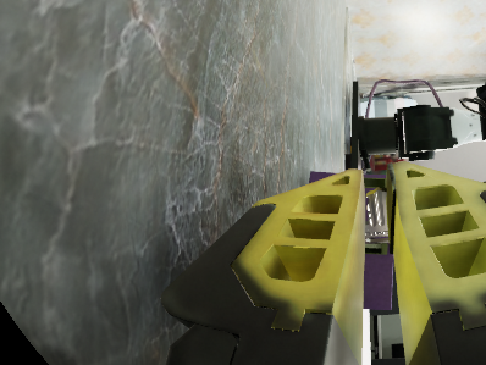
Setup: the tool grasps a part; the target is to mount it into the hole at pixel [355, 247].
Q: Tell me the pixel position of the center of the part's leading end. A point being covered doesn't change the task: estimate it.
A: (382, 241)

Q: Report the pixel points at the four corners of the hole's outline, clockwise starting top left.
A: (329, 240), (381, 244), (381, 253), (328, 250)

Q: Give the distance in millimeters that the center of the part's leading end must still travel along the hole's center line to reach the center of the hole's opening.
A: Unclear from nearly end-on: about 17 to 35 mm. A look from the side would settle it.

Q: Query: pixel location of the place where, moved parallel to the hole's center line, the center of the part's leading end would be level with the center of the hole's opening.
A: (382, 248)

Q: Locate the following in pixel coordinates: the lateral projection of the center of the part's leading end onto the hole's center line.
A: (350, 240)

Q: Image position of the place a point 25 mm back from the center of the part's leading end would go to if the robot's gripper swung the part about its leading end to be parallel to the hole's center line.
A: (382, 232)

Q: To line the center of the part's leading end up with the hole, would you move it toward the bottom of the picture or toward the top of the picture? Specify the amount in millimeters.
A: 0.5 mm up

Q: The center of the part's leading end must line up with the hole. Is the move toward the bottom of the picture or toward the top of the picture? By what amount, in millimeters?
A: 0.5 mm up

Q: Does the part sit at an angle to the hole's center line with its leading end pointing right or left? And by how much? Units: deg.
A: 1° right

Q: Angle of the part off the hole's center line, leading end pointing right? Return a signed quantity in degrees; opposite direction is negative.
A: 1

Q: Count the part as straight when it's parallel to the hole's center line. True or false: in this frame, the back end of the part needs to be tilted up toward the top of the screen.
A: False

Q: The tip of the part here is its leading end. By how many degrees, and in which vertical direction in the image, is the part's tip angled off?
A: 11° down

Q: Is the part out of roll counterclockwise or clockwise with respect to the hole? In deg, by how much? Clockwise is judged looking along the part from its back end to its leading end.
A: 6° counterclockwise

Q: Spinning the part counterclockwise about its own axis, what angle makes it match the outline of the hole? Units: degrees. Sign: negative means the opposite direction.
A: -6
